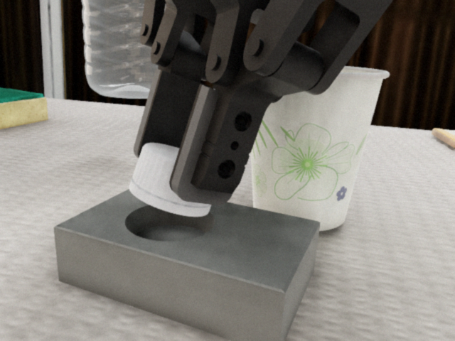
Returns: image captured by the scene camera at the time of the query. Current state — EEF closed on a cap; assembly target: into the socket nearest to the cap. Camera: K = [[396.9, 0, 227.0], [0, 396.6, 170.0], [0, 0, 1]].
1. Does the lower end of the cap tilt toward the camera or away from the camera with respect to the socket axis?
toward

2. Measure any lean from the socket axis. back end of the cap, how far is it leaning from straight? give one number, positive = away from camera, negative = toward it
+5°

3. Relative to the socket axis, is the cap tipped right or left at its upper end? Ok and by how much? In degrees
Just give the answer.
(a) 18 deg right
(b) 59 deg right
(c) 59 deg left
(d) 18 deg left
a

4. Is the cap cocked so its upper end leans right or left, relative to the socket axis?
right
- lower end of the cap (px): (169, 199)
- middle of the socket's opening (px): (170, 219)
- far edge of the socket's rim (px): (170, 202)
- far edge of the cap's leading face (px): (168, 187)
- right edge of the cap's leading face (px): (208, 210)
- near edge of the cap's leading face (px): (170, 213)
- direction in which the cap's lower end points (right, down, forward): [-0.33, 0.93, 0.17]
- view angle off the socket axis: 65 deg
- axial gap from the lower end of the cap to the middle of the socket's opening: 8.8 mm
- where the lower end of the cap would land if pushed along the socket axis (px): (169, 219)
